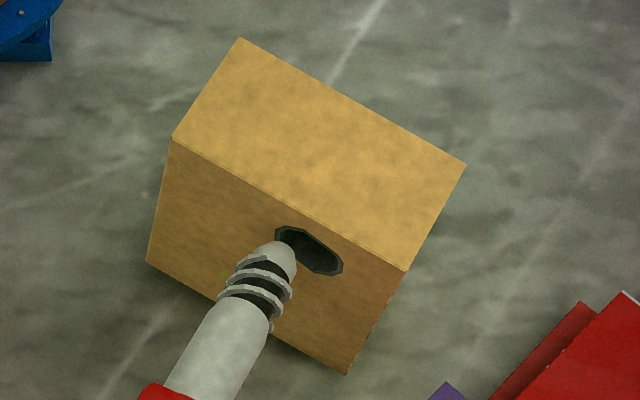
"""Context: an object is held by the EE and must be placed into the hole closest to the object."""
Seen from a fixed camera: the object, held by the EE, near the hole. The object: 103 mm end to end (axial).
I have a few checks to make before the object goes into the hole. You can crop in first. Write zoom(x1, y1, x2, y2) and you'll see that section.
zoom(120, 110, 410, 400)
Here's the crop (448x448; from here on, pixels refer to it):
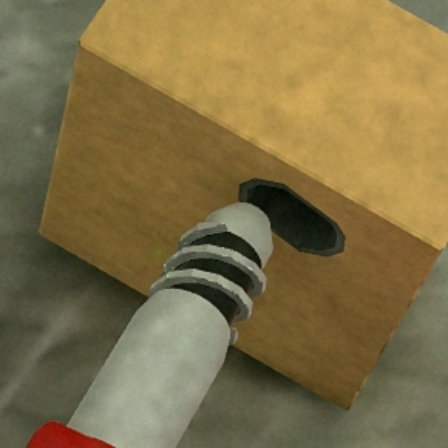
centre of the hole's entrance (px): (291, 218)
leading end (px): (250, 217)
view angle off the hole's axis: 64 deg
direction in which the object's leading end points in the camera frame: [0.39, -0.67, 0.63]
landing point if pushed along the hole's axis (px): (263, 195)
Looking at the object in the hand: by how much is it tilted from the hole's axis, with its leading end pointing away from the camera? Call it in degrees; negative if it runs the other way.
12
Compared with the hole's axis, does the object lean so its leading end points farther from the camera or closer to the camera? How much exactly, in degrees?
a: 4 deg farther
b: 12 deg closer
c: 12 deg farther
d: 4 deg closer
c
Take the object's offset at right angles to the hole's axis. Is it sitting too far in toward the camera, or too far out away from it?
Too far in toward the camera
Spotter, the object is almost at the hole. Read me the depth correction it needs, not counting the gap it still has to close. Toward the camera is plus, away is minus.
-1.8 mm
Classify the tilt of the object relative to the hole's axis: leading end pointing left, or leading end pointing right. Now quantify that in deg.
left, 1 deg
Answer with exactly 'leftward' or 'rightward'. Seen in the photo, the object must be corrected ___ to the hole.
rightward
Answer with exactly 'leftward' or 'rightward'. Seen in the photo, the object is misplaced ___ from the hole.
leftward
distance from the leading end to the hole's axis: 5.6 mm
